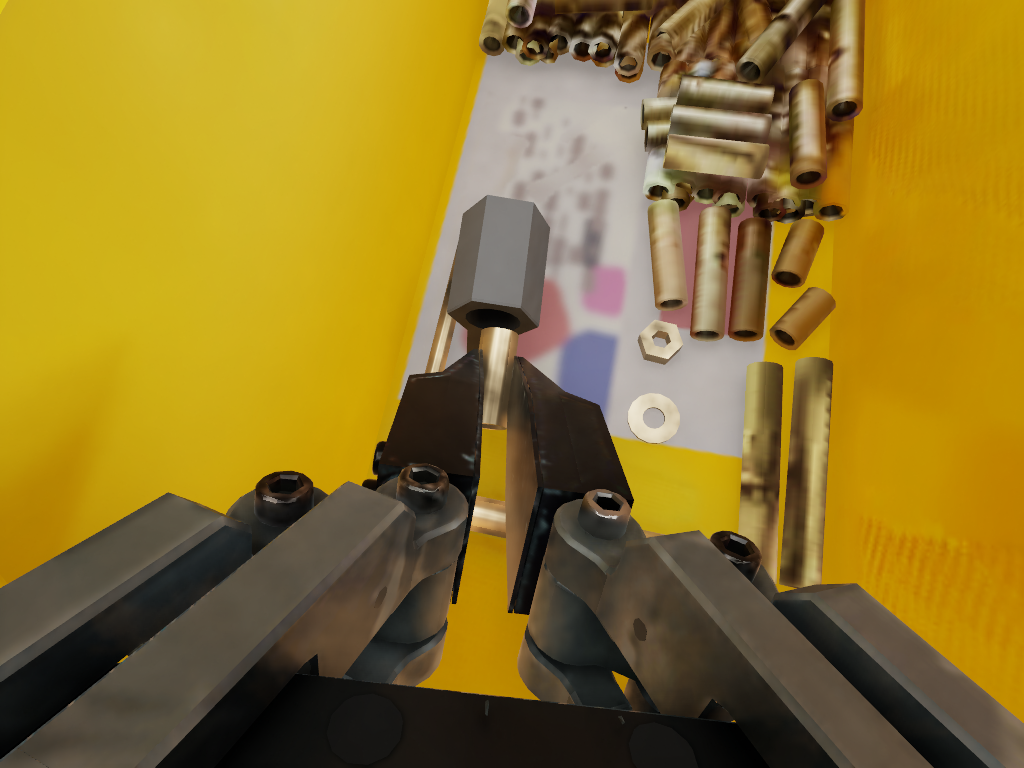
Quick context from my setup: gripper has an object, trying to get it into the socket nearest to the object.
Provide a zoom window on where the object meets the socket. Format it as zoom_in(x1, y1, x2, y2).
zoom_in(420, 260, 610, 450)
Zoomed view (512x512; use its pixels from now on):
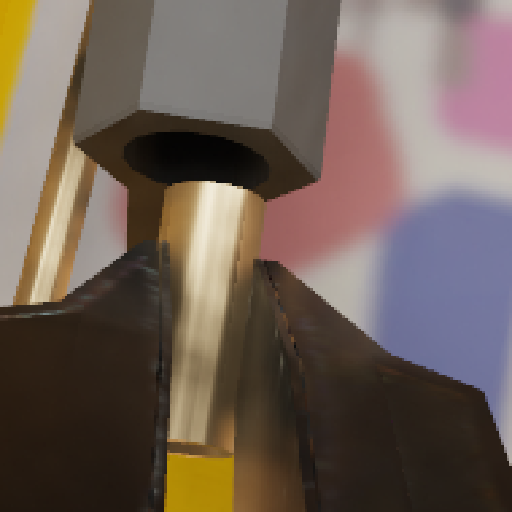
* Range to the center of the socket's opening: 12.8 cm
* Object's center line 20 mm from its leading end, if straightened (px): (183, 436)
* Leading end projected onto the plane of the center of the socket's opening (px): (219, 165)
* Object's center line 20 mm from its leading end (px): (182, 439)
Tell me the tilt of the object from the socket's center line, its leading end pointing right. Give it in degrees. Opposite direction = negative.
0
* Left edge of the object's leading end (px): (164, 191)
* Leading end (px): (215, 199)
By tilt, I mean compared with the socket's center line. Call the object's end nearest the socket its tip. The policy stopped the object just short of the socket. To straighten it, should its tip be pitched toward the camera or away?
Its tip should be pitched away from the camera.
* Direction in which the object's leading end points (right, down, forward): [0.12, -0.97, 0.23]
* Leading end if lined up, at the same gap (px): (192, 196)
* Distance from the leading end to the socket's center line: 2 mm
